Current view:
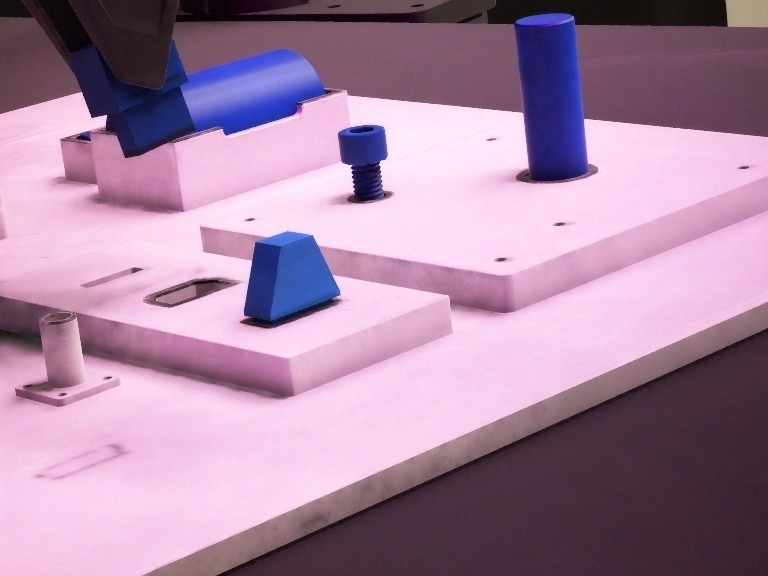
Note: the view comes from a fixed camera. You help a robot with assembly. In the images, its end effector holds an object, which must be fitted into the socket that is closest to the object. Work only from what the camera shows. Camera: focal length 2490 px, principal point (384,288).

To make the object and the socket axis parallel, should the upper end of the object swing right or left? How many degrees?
right, 12°
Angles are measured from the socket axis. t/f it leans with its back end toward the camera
false
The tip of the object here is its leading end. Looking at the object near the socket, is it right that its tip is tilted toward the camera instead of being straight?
Yes
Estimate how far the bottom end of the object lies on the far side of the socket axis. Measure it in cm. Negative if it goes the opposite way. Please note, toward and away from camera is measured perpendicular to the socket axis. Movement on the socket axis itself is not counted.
0.09
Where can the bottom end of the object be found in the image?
(157,144)
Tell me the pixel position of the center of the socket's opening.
(188,290)
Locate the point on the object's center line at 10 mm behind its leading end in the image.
(141,104)
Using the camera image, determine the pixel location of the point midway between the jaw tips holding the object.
(123,87)
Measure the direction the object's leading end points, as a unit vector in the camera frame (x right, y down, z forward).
[0.33, 0.92, 0.20]
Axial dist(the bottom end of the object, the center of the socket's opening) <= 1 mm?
no
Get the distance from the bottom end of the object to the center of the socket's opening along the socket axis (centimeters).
3.54 cm
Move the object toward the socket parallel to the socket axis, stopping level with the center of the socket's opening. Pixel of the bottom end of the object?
(178,291)
